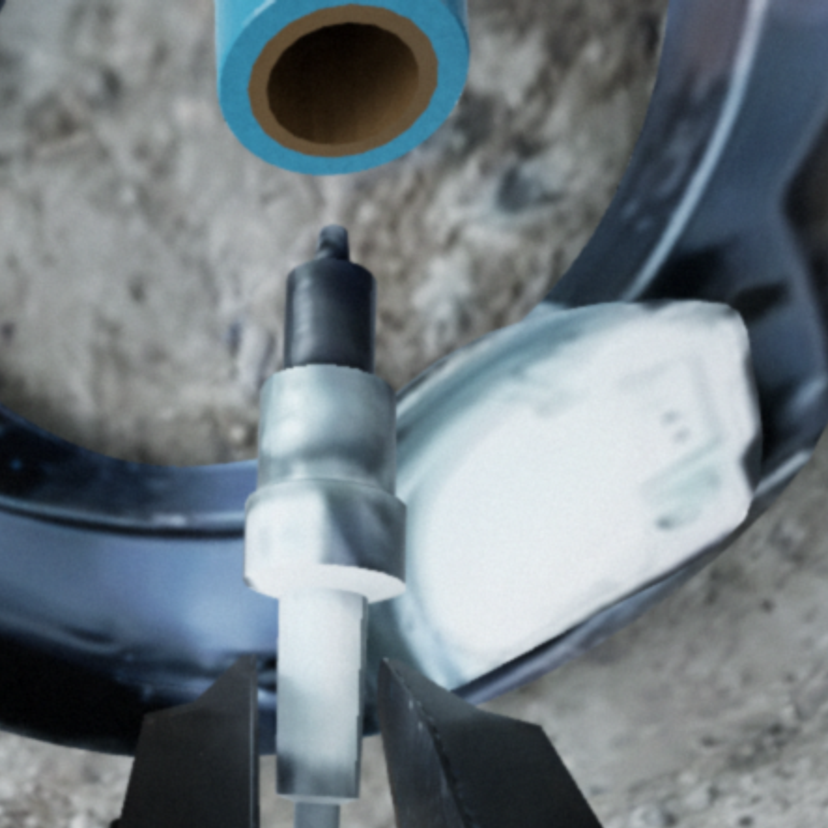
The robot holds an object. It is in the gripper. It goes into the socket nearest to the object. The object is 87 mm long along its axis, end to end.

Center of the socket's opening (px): x=341, y=88
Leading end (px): x=333, y=233
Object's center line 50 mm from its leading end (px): x=324, y=588
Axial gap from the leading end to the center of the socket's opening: 28.5 mm
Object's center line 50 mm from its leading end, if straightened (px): x=349, y=585
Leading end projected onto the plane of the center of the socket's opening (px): x=324, y=48

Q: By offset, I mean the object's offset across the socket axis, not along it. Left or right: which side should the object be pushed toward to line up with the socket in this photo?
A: right

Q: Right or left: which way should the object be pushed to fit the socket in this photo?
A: It should be pushed to the right.

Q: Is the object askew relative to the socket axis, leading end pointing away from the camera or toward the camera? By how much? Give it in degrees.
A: Toward, 1 deg

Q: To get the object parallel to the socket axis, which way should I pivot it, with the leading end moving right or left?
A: Left

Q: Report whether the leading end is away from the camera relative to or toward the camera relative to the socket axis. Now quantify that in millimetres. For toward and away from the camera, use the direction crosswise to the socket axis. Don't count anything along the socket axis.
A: Toward, 7.6 mm

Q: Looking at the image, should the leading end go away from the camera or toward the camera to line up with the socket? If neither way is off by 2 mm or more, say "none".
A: Away
